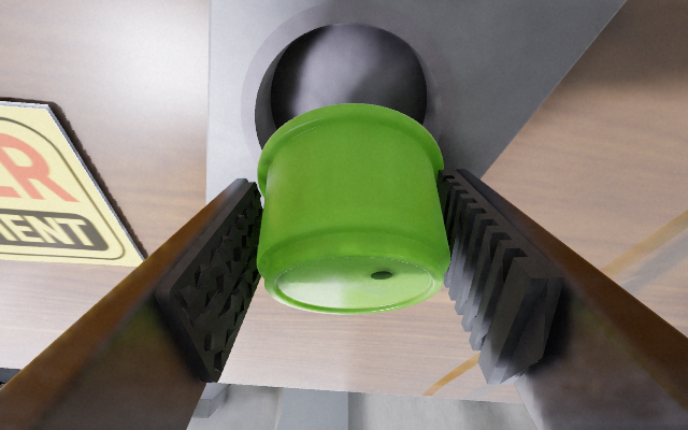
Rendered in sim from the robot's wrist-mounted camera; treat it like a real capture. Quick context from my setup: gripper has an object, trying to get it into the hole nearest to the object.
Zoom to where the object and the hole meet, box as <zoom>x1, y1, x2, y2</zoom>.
<zoom>160, 0, 570, 410</zoom>
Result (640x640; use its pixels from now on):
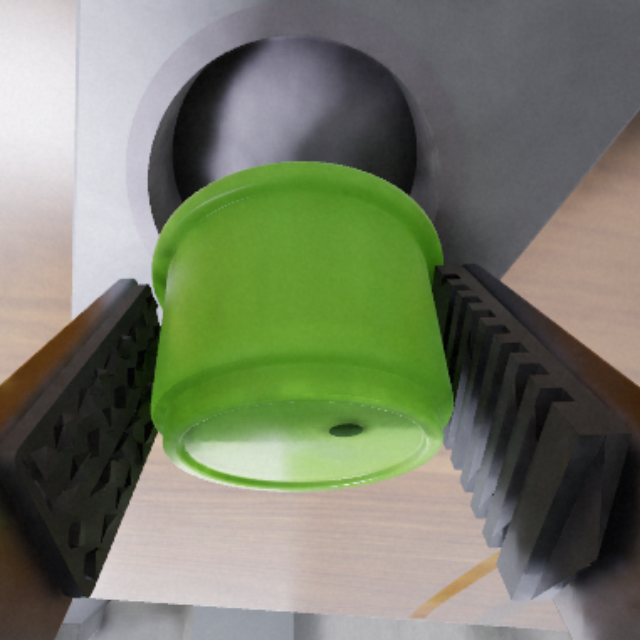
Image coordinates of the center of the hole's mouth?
(293, 212)
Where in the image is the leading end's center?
(296, 286)
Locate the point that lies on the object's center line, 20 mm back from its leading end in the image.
(299, 384)
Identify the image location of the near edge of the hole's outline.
(295, 35)
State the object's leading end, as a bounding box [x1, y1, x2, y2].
[153, 158, 440, 359]
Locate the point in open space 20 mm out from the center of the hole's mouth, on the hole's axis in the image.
(291, 268)
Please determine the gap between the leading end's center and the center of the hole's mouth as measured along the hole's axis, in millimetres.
10.2
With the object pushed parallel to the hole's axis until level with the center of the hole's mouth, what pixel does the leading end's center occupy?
(296, 258)
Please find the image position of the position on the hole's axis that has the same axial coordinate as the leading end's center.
(292, 237)
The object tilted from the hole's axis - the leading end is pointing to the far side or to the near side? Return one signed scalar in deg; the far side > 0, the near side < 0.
-15
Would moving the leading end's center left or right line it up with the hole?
Left
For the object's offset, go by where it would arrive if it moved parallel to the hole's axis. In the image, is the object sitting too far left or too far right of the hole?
Right
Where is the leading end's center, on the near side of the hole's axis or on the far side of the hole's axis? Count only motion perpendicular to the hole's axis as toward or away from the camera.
Far side
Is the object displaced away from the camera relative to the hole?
Yes
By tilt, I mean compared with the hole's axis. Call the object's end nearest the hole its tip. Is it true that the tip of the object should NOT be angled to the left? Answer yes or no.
yes
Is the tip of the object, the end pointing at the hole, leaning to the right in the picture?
No
